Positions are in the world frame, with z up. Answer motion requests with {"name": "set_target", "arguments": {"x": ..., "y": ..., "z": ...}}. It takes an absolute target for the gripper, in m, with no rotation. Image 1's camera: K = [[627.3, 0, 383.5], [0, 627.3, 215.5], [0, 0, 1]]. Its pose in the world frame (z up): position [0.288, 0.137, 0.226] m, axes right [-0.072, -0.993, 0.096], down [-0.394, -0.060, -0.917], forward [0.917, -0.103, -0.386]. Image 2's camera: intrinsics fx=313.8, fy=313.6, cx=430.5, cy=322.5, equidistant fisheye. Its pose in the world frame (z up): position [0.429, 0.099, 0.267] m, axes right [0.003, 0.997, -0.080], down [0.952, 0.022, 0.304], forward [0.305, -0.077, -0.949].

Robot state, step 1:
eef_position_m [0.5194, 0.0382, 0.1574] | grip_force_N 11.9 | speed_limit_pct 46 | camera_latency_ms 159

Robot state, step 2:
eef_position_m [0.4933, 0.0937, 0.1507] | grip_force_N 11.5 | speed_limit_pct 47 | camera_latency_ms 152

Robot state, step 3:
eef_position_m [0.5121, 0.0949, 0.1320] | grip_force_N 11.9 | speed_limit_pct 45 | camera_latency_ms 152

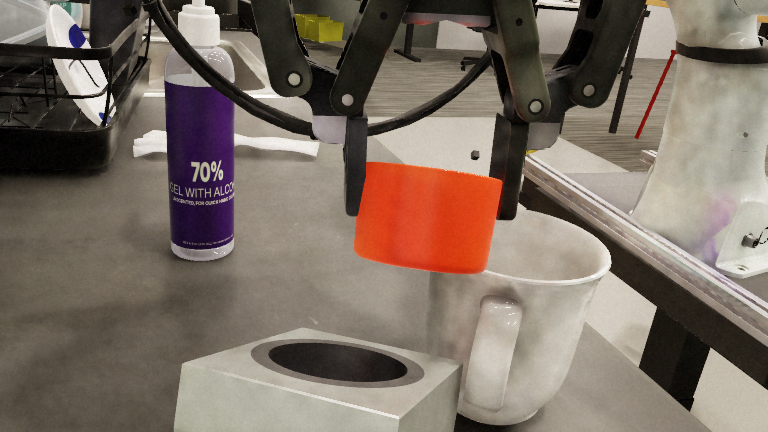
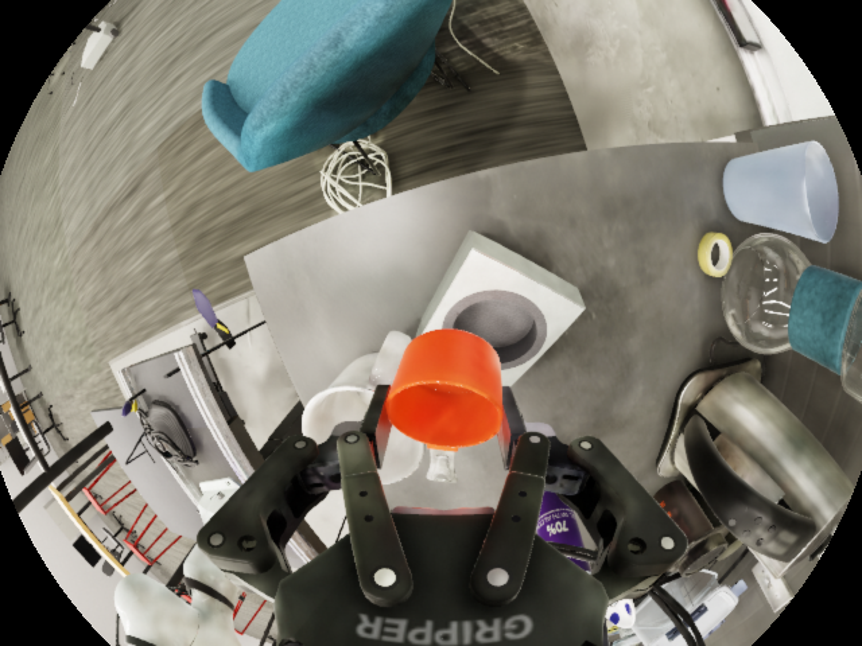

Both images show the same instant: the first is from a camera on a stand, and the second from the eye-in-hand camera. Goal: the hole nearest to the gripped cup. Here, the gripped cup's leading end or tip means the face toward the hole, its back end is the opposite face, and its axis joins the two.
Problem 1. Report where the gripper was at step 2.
[0.4933, 0.0937, 0.1507]
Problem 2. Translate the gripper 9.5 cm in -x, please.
{"name": "set_target", "arguments": {"x": 0.4171, "y": 0.0949, "z": 0.1320}}
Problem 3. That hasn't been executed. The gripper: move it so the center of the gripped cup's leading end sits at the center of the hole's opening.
{"name": "set_target", "arguments": {"x": 0.5118, "y": 0.1223, "z": 0.0869}}
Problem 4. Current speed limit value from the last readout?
45%
